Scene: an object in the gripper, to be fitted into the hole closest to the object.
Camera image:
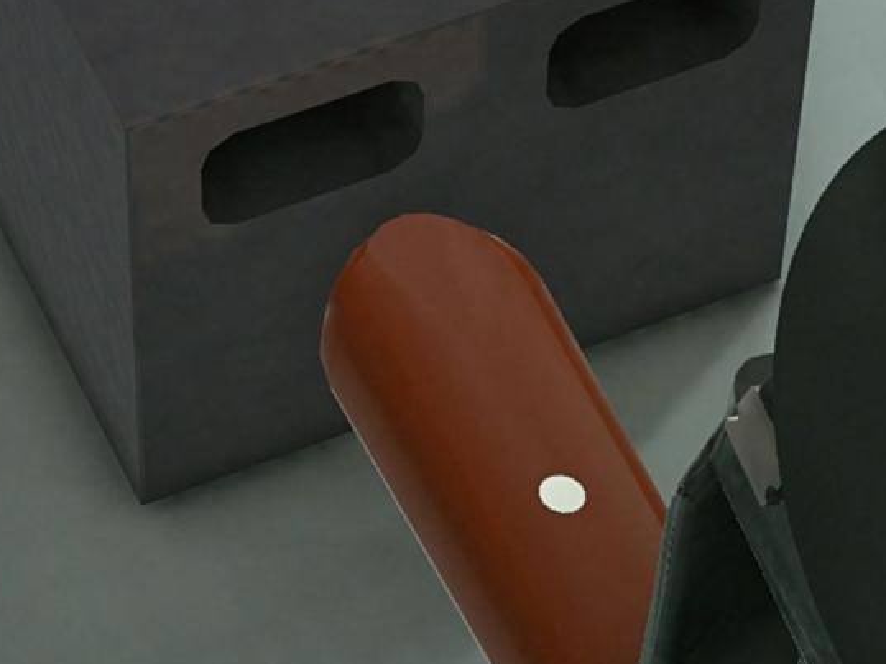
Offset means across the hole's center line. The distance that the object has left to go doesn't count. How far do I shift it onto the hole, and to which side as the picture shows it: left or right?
2.2 mm to the left
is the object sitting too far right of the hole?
yes
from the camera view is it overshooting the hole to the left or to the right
to the right
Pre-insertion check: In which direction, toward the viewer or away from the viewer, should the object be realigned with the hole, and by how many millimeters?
Away from the viewer, 2.9 mm
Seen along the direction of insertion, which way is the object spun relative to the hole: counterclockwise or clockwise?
It's spun clockwise.
